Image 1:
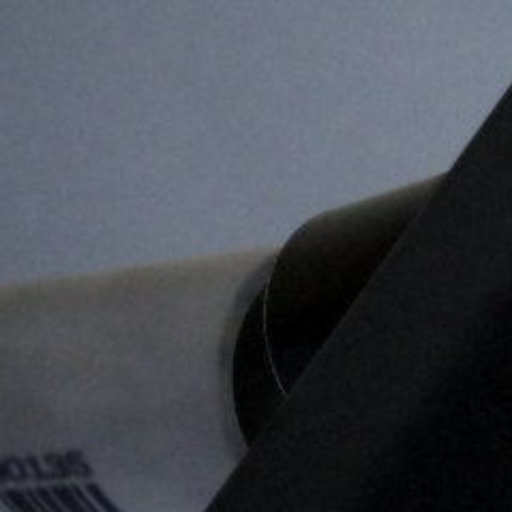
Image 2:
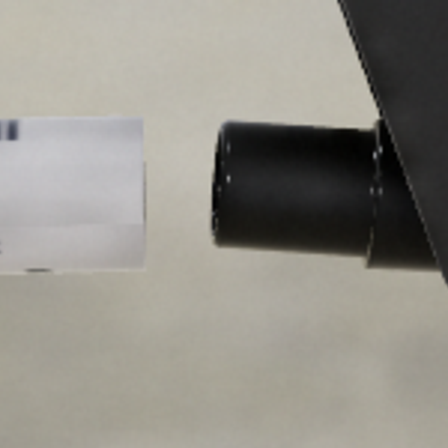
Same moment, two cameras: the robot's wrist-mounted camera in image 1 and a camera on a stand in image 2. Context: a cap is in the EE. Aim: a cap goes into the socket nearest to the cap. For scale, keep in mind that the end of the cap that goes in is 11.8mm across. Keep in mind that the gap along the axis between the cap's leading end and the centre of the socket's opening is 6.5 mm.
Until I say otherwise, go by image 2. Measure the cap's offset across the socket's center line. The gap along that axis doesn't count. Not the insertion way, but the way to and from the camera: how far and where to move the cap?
4 mm closer to the camera
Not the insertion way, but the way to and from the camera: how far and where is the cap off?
4 mm too far from the camera
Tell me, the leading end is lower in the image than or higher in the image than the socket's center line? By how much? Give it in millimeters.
1 mm higher
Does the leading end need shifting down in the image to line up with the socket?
Yes
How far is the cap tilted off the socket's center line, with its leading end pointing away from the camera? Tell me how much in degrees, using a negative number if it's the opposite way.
-3
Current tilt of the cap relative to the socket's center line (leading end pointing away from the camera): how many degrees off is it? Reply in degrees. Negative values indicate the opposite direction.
-3
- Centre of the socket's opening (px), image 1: (332, 382)
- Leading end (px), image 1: (356, 335)
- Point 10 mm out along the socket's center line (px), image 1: (475, 368)
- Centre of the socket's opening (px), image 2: (144, 193)
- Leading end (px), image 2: (216, 183)
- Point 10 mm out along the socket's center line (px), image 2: (255, 190)
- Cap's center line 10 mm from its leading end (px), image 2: (325, 191)
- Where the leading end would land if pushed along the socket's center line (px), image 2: (145, 185)
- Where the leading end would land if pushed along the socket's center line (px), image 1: (265, 345)
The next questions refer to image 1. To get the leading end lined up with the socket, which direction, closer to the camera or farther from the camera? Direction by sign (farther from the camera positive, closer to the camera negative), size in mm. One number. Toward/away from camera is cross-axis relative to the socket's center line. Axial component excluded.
+4
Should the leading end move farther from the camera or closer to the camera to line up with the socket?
Farther
